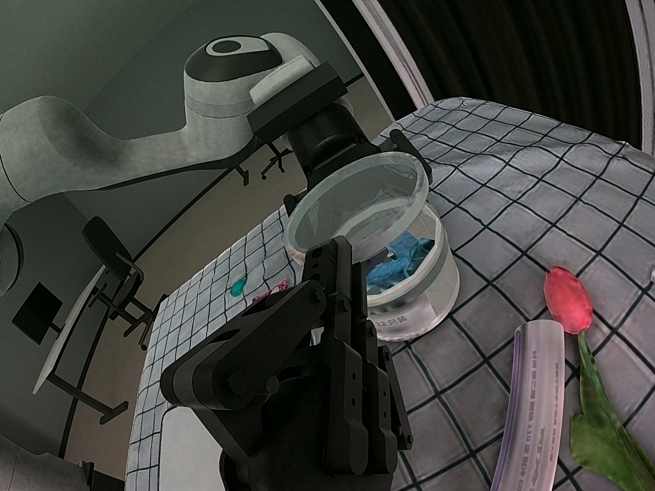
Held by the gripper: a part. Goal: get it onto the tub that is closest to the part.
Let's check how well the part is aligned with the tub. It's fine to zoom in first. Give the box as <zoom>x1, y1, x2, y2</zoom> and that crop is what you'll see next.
<zoom>170, 100, 460, 390</zoom>
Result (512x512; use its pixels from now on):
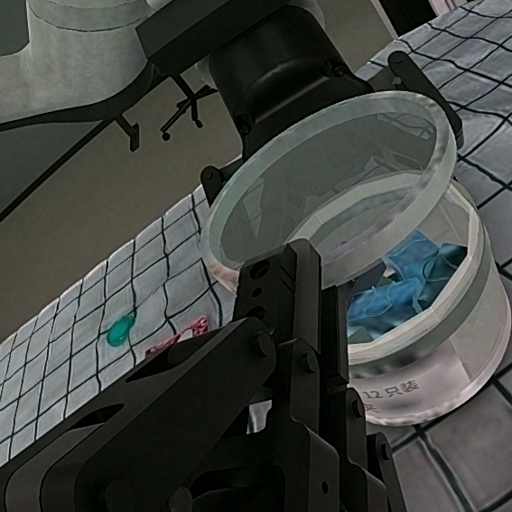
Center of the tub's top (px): (365, 251)
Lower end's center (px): (326, 192)
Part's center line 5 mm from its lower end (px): (320, 182)
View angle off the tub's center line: 52°
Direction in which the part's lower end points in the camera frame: [0.52, 0.66, 0.54]
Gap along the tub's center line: 33.9 mm
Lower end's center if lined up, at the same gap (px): (324, 191)
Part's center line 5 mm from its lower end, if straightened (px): (319, 182)
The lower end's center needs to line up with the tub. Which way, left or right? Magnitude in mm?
Left, 0.3 mm
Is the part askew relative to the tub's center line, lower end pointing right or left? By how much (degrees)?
Left, 1°
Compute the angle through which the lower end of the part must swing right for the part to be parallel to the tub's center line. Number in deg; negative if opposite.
1
